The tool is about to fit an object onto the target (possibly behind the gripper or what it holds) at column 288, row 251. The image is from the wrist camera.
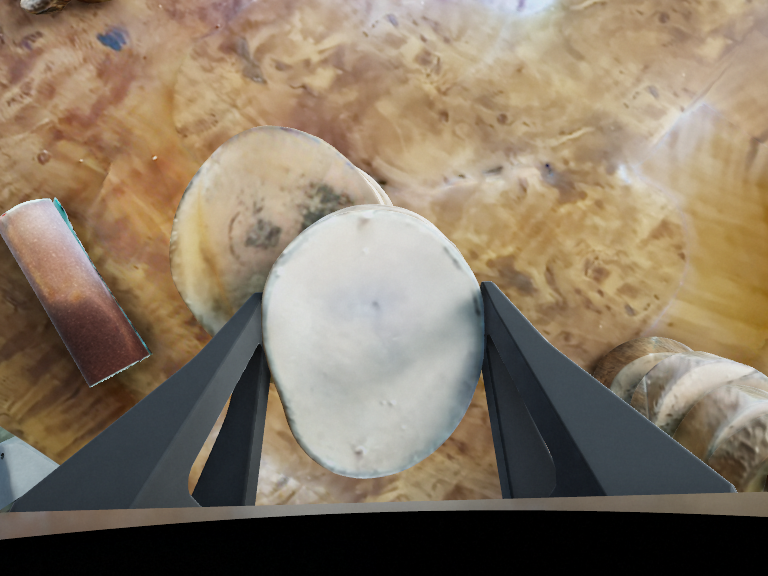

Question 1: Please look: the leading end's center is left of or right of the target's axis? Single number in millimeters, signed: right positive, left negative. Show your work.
Leading end at (368, 326), target at (288, 251)
Gap along the axis ≈ 4.3 mm
Pushed straight on, it lands at (369, 324)
Its miss has a component of 80.5 px right
Scale that way ≈ 3.09 px/mm
Offset = 80.5 / 3.09 = 26.1 mm
=> +26.1
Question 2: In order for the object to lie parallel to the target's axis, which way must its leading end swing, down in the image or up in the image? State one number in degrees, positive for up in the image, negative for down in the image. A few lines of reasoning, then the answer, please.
Leading end at (368, 326)
10 mm back along its center line: (367, 333)
If it were straight, that would be at (367, 330)
The difference has a component of 2.3 px down in the image
At about 3.37 px/mm, that's 2.3 / 3.37 = 0.7 mm
Its tail end leans asin(0.7 / 10) = 4° that way, so its leading end points up in the image
=> -4
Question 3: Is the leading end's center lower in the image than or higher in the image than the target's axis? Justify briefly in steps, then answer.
Leading end at (368, 326), target at (288, 251)
Gap along the axis ≈ 4.3 mm
Pushed straight on, it lands at (369, 324)
Its miss has a component of 72.6 px down in the image
Scale that way ≈ 3.09 px/mm
Offset = 72.6 / 3.09 = 23.5 mm
=> lower
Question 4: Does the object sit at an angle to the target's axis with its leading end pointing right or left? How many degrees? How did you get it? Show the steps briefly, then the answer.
Leading end at (368, 326)
10 mm back along its center line: (367, 333)
If it were straight, that would be at (367, 330)
The difference has a component of 0.4 px left
At about 3.4 px/mm, that's 0.4 / 3.4 = 0.1 mm
Its tail end leans asin(0.1 / 10) = 1° that way, so its leading end points right
=> right, 1 degree
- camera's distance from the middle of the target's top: 15.4 cm
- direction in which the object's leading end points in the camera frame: [0.01, -0.12, 0.99]
